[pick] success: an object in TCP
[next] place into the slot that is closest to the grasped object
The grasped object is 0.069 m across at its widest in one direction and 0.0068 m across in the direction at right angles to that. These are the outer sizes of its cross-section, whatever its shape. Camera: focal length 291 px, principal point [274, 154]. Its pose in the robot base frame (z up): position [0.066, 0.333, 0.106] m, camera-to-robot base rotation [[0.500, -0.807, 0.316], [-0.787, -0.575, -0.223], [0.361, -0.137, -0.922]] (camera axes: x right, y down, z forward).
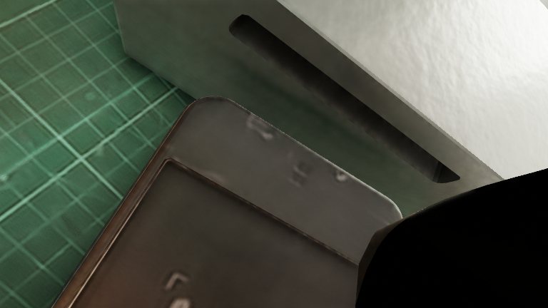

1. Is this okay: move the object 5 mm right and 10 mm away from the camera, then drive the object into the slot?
Not yet. That move goes the wrong way. Roll the object 5 deg clockwise, as seen from its back end. Shift the object 5 mm right and 10 mm towards the camera. Then slide it straight in.
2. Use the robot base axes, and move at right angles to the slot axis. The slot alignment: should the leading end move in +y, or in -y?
-y
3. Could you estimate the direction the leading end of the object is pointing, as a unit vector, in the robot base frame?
[1.00, 0.06, 0.01]
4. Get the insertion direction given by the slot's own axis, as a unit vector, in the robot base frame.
[1.00, 0.07, 0.00]
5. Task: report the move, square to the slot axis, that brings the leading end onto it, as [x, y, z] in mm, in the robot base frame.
[0.1, -0.8, 11.8]
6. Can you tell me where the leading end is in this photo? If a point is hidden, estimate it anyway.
[313, 150]
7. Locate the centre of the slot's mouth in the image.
[354, 111]
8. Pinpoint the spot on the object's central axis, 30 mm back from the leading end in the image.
[262, 253]
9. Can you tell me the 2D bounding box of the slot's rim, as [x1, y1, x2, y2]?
[230, 17, 458, 183]
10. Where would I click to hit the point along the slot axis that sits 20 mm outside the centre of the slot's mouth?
[322, 181]
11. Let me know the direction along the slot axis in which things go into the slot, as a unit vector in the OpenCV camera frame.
[0.45, -0.84, 0.30]
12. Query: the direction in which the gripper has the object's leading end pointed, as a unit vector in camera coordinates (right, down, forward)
[0.45, -0.84, 0.30]
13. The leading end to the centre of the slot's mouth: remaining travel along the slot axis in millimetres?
10 mm
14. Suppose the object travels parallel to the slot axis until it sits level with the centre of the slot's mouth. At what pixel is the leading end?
[327, 121]
